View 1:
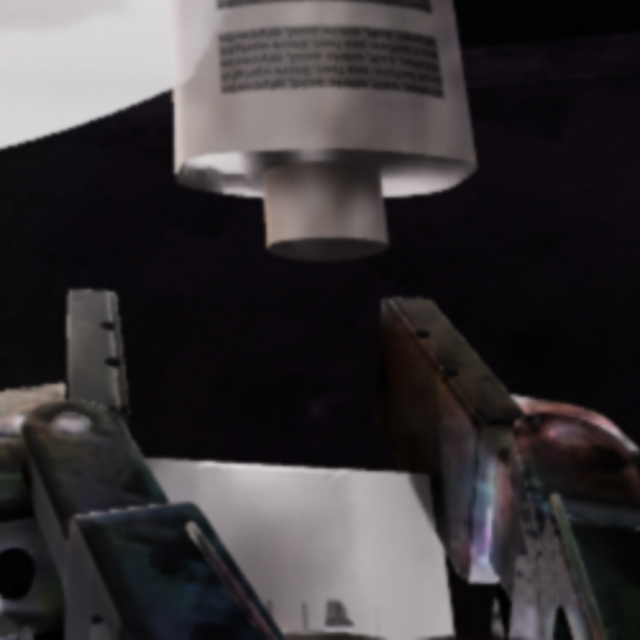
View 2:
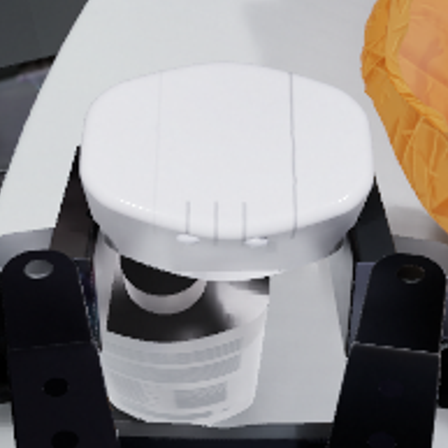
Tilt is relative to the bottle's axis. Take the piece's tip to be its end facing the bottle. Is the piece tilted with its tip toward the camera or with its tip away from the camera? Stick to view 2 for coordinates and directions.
It's tilted 2° with its tip away from the camera.
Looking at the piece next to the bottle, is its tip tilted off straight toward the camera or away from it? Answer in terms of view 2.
Its tip is tilted off away from the camera.
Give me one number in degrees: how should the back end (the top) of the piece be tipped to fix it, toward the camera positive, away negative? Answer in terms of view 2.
-2°
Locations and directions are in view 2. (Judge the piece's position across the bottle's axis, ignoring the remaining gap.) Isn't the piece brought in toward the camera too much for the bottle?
Yes
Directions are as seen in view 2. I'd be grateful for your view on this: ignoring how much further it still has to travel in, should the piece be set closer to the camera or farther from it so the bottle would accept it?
farther
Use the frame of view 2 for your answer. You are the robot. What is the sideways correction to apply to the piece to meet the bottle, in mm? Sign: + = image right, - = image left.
-12 mm
